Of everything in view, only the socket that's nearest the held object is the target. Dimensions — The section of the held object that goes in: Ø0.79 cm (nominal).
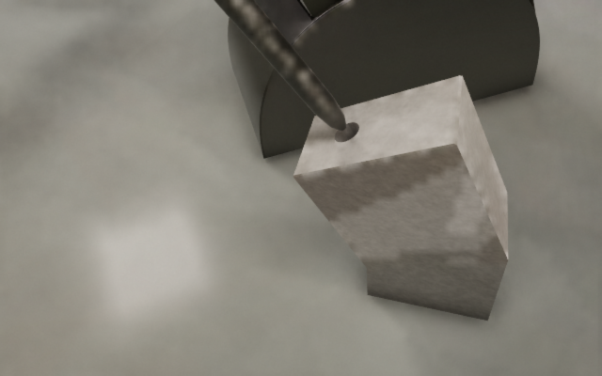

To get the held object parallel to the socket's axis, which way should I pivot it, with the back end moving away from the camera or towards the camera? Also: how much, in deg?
6° towards

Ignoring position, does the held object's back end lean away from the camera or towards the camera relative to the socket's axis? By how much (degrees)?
6° away

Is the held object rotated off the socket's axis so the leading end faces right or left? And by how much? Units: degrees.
7° right

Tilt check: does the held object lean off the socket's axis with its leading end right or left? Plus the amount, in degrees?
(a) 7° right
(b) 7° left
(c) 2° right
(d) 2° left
a

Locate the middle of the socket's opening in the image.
[346, 132]

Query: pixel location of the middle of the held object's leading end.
[344, 129]

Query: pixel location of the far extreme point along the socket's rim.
[342, 125]

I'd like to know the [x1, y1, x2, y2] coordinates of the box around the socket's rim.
[334, 122, 359, 142]

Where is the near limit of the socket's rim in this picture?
[351, 138]

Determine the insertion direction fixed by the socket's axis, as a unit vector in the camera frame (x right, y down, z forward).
[0.51, 0.63, 0.59]

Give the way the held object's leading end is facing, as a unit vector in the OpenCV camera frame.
[0.62, 0.61, 0.48]

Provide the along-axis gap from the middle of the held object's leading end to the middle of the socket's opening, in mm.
1.4

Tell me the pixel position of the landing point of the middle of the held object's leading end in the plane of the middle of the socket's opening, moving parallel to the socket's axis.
[346, 132]

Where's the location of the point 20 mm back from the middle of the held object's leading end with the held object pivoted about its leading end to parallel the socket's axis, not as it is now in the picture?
[313, 81]

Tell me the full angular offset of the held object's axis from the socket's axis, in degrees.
9
